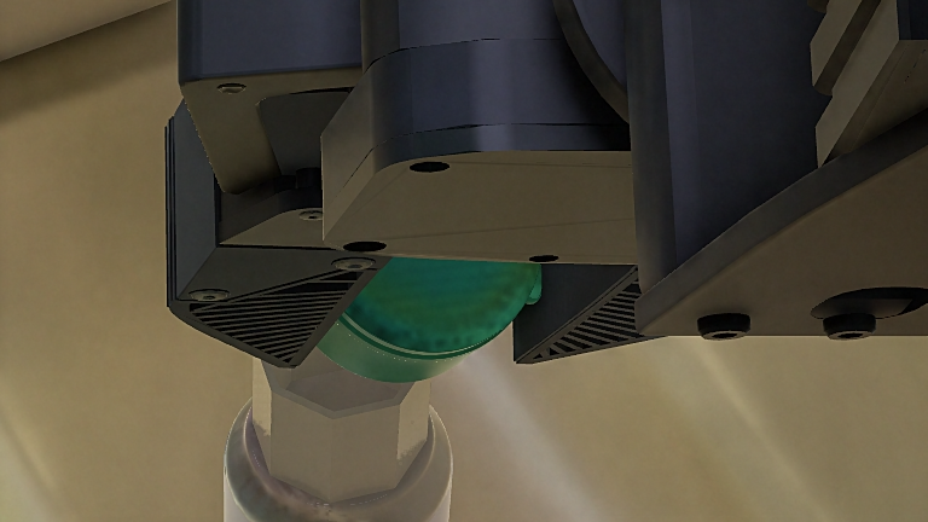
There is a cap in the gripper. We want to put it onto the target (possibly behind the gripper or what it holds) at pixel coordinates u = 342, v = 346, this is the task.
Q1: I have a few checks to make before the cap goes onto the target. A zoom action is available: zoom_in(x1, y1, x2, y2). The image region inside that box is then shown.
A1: zoom_in(160, 72, 610, 522)
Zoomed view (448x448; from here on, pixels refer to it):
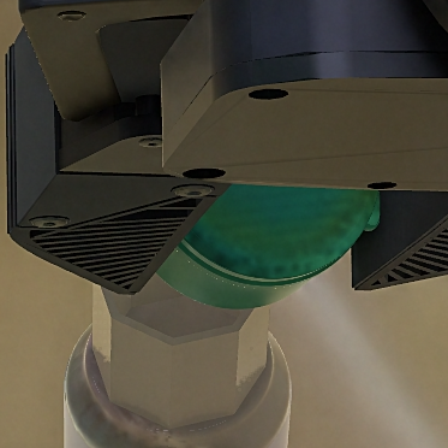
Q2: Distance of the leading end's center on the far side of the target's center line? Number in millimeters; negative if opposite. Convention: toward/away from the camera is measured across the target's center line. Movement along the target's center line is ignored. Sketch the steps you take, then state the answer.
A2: Leading end at (231, 204), target at (182, 273)
Gap along the axis ≈ 15.4 mm
Pushed straight on, it lands at (228, 264)
Its miss has a component of 10.5 px away from the camera
Scale that way ≈ 5.12 px/mm
Offset = 10.5 / 5.12 = 2.1 mm
=> 2.1
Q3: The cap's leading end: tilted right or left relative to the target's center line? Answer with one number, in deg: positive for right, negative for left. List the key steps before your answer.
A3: Leading end at (231, 204)
10 mm back along its center line: (245, 189)
If it were straight, that would be at (234, 163)
The difference has a component of 12.9 px right
At about 6.61 px/mm, that's 12.9 / 6.61 = 2.0 mm
Its tail end leans asin(2.0 / 10) = 12° that way, so its leading end points left
=> -12
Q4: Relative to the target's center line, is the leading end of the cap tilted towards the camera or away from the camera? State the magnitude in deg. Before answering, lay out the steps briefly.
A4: Leading end at (231, 204)
10 mm back along its center line: (245, 189)
If it were straight, that would be at (234, 163)
The difference has a component of 20.9 px towards the camera
At about 5.19 px/mm, that's 20.9 / 5.19 = 4.0 mm
Its tail end leans asin(4.0 / 10) = 24° that way, so its leading end points away from the camera
=> 24° away
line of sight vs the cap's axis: 18°
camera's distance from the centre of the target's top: 58.5 cm
